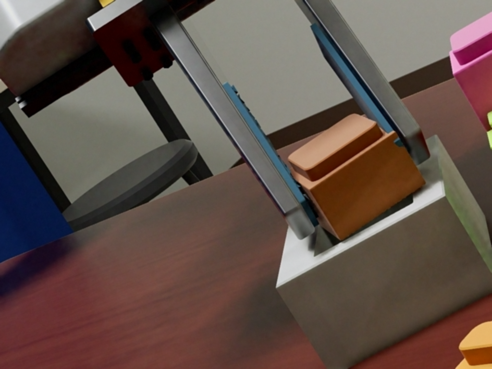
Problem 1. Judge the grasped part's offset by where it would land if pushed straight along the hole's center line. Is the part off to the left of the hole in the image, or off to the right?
It's off to the right.
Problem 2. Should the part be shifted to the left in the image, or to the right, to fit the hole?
It should be shifted to the left.
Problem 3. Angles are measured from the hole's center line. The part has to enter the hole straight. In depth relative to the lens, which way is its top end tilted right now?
Toward the lens
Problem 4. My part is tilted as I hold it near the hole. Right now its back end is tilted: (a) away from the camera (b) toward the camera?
b
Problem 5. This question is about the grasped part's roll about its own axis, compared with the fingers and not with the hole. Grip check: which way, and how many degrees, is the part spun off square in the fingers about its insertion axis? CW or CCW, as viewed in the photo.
CCW 5°
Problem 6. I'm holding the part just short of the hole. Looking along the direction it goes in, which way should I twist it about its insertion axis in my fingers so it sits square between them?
Clockwise
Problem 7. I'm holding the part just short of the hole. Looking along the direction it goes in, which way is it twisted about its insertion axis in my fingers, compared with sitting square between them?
Counterclockwise
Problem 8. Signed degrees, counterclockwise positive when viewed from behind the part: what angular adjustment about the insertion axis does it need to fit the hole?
-19
